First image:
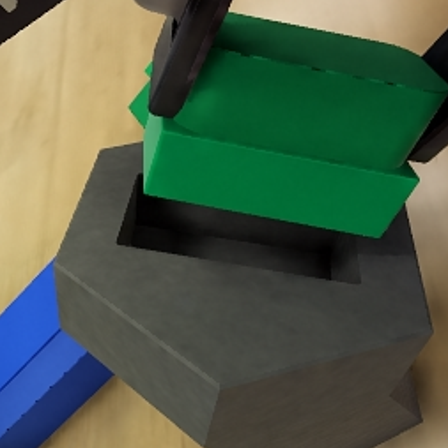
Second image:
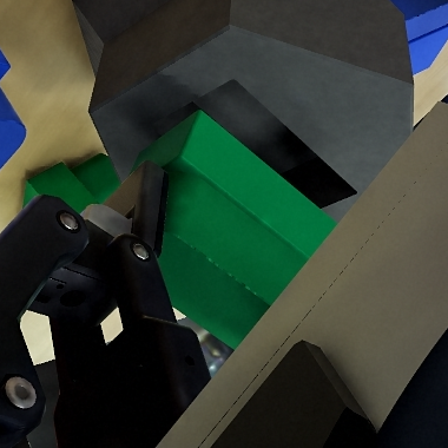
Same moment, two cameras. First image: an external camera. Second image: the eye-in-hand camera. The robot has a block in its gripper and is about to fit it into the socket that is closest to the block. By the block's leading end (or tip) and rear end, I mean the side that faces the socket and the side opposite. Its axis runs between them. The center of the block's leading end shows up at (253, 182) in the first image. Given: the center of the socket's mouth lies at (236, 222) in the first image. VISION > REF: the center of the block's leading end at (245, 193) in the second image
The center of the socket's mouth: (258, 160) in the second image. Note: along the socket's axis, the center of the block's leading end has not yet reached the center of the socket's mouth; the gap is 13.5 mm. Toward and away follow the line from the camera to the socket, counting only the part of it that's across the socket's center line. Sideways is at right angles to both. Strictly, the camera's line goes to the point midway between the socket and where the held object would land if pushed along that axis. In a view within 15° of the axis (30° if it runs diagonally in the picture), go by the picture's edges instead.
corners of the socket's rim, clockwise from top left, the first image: (137, 173), (351, 202), (361, 285), (115, 244)
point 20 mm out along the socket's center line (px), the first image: (248, 169)
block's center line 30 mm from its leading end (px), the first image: (298, 84)
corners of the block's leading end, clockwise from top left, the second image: (137, 153), (199, 108), (351, 234), (282, 265)
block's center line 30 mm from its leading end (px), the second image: (219, 271)
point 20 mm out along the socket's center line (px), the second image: (256, 211)
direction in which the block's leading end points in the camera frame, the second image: [0.25, -0.70, 0.66]
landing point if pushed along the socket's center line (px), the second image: (246, 160)
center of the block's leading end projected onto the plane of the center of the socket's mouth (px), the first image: (245, 217)
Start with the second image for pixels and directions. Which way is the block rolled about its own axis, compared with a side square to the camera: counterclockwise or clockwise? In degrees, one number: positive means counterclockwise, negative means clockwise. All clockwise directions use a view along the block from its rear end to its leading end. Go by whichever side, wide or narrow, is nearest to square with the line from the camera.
-30
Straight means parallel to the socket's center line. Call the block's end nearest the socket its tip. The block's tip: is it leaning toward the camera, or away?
away
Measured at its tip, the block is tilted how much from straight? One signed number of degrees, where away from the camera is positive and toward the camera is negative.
+4°
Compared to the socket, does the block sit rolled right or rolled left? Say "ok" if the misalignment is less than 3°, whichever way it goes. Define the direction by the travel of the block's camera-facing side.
left
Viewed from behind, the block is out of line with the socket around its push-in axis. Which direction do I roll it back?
Clockwise
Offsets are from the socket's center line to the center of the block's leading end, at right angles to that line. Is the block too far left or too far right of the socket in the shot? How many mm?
Left, 4 mm
